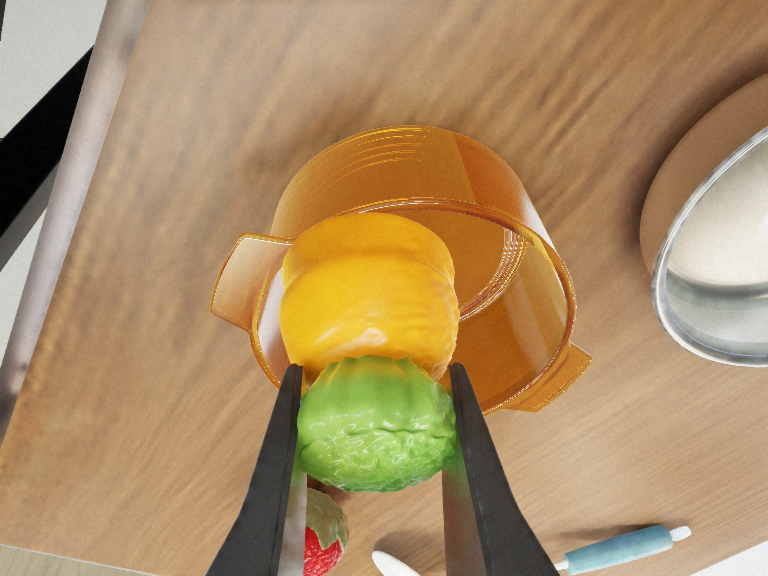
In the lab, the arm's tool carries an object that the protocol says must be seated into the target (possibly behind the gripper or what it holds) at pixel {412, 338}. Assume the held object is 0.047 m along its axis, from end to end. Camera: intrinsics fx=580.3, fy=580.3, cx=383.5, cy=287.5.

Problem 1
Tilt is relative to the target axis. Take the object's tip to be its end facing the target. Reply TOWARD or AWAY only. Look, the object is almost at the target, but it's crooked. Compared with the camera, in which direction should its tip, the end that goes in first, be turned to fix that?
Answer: AWAY

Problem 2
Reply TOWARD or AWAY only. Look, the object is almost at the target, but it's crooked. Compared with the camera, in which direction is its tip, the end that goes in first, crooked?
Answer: TOWARD

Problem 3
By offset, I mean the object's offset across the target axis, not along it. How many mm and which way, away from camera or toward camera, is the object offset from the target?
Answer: 27 mm toward the camera.

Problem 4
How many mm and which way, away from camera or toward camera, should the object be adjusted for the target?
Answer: 27 mm away from the camera.

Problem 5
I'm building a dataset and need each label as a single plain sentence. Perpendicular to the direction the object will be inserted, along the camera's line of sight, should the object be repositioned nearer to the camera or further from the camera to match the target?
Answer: It should be repositioned further from the camera.

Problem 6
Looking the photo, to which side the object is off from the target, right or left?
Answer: Left
